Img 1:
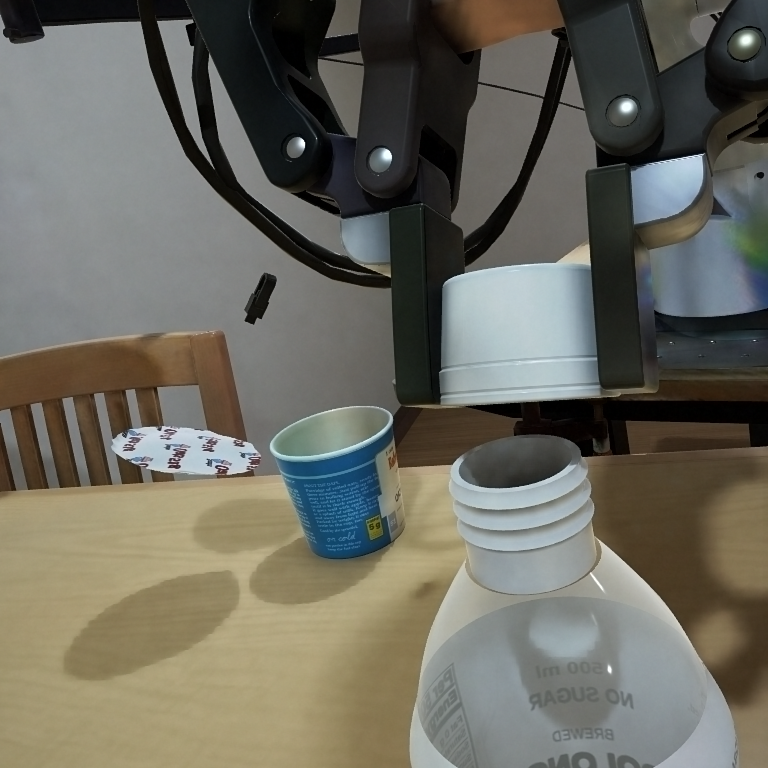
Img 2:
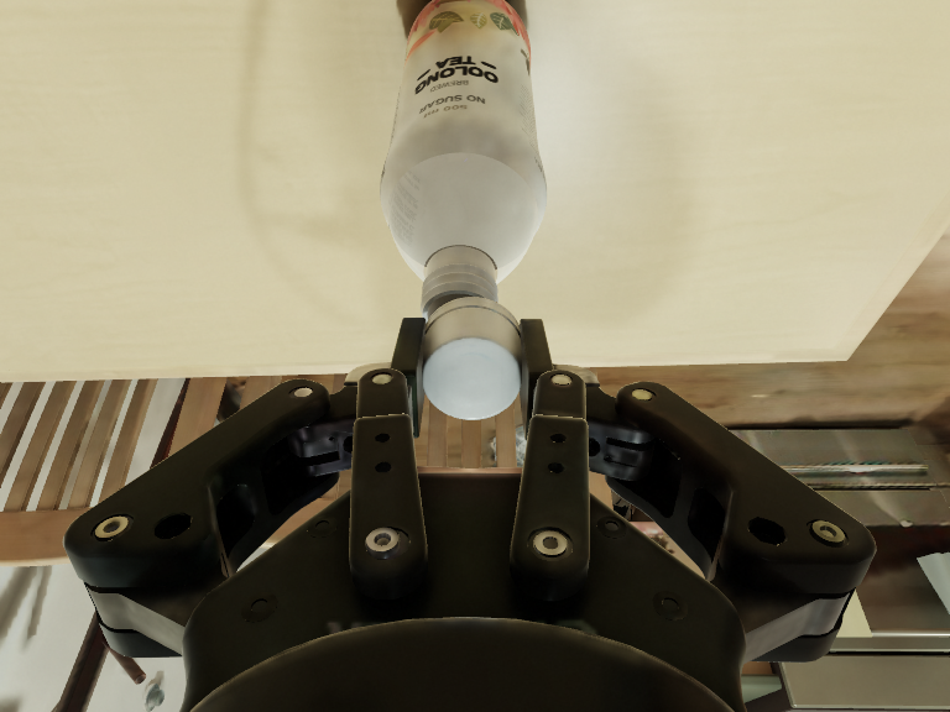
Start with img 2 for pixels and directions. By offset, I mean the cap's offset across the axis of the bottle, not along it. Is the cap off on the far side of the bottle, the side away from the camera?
No
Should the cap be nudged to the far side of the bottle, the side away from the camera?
Yes
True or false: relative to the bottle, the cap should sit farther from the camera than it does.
True
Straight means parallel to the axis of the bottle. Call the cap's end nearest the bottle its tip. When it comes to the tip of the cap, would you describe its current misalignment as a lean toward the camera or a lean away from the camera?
Away
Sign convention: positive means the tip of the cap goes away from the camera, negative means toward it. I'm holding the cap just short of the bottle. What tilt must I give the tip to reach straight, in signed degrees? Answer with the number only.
-21.4
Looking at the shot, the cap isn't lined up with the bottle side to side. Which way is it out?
Right
